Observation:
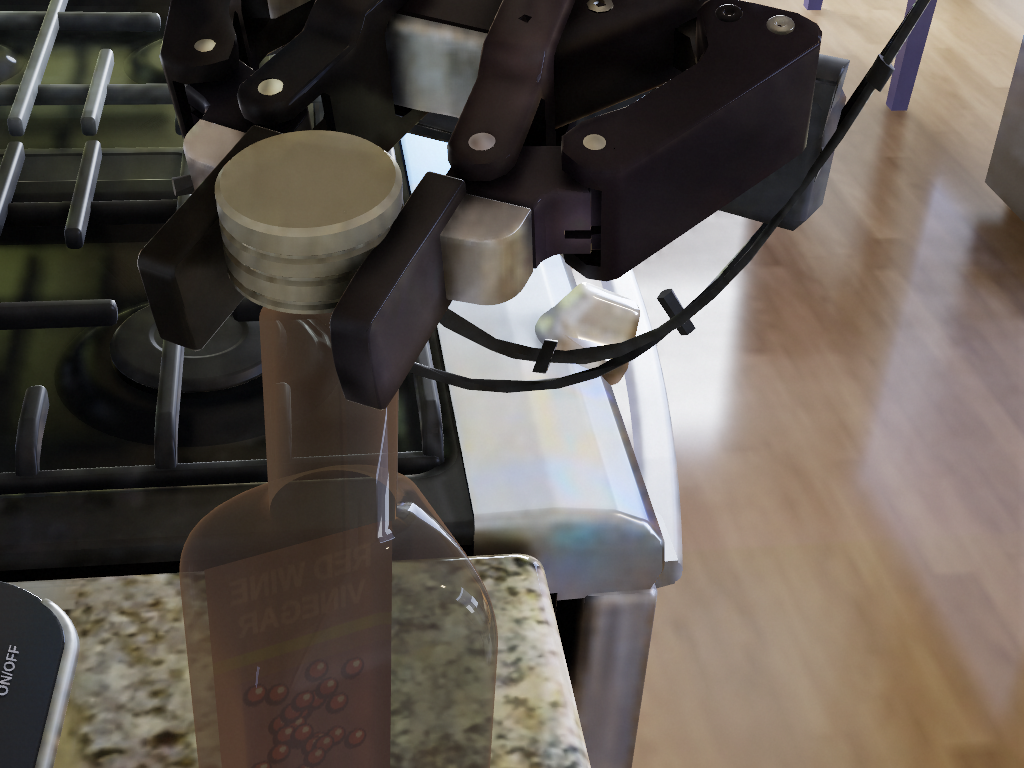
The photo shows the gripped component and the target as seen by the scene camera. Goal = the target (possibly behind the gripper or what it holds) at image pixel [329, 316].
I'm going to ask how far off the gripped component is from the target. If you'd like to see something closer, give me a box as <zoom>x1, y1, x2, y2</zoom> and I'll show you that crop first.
<zoom>130, 80, 450, 400</zoom>
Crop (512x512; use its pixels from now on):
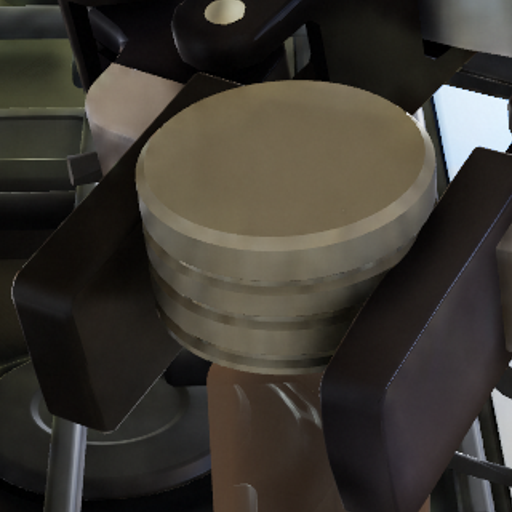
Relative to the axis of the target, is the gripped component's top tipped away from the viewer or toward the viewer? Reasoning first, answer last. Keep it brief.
If it were straight, the gripped component would be seen about 61° from end-on
It's seen about 53° from end-on
Its top leans 61 - 53 = 8° toward the viewer, so its leading end points away from the viewer
=> toward
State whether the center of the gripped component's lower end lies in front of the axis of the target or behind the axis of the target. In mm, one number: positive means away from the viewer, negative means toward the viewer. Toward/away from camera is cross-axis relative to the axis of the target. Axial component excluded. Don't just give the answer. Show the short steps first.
Leading end at (298, 286), target at (319, 378)
Gap along the axis ≈ 12.2 mm
Pushed straight on, it lands at (301, 382)
Its miss has a component of 4.6 px toward the viewer
Scale that way ≈ 4.63 px/mm
Offset = 4.6 / 4.63 = 1.0 mm
=> -1.0
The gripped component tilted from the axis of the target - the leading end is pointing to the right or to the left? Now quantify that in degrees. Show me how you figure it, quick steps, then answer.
Leading end at (298, 286)
10 mm back along its center line: (291, 210)
If it were straight, that would be at (296, 203)
The difference has a component of 5.9 px to the left
At about 9.55 px/mm, that's 5.9 / 9.55 = 0.6 mm
Its top leans asin(0.6 / 10) = 3° that way, so its leading end points to the right
=> right, 3°
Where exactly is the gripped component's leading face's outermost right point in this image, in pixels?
(441, 277)
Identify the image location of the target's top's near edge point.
(321, 438)
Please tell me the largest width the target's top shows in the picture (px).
226 px
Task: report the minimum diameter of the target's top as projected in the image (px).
116 px
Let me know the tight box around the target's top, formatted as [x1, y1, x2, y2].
[206, 322, 432, 438]
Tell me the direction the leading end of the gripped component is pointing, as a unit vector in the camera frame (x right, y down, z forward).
[-0.01, 0.74, 0.67]
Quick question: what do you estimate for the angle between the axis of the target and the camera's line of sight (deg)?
59°
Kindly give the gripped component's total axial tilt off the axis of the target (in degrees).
9°
